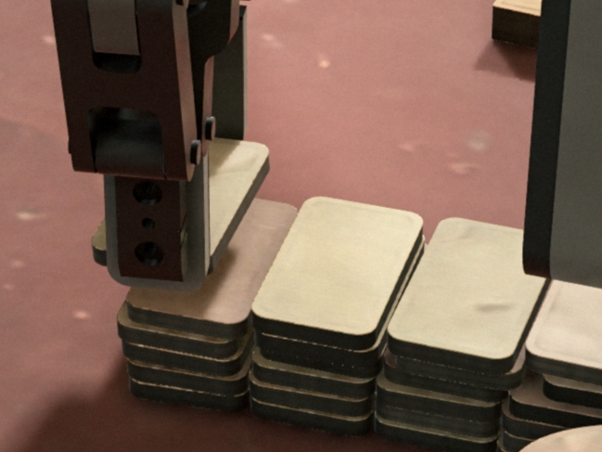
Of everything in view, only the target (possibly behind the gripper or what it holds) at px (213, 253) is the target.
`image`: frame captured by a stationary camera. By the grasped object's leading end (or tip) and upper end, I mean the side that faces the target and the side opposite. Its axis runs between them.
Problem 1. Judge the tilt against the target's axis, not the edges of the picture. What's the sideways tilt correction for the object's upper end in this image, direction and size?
Right, 4°
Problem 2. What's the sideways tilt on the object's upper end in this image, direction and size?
Left, 4°
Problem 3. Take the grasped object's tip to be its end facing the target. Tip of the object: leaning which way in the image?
Right
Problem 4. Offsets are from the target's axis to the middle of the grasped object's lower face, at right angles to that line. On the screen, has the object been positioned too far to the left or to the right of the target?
It has been positioned too far to the left.
